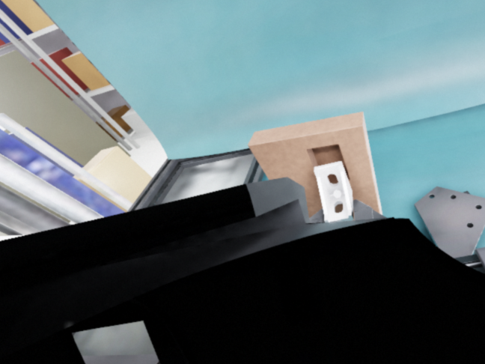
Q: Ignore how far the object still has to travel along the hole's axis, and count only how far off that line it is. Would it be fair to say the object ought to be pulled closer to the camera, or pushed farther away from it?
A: pulled
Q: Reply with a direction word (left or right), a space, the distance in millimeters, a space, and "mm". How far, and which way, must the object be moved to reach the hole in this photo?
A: left 5 mm
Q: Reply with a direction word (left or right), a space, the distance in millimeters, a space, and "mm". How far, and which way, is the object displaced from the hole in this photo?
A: right 5 mm
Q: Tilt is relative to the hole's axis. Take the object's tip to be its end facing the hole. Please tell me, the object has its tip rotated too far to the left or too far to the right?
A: Too far to the left.
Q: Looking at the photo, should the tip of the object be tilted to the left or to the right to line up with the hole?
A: To the right.
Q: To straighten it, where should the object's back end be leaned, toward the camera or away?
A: It should be leaned away from the camera.
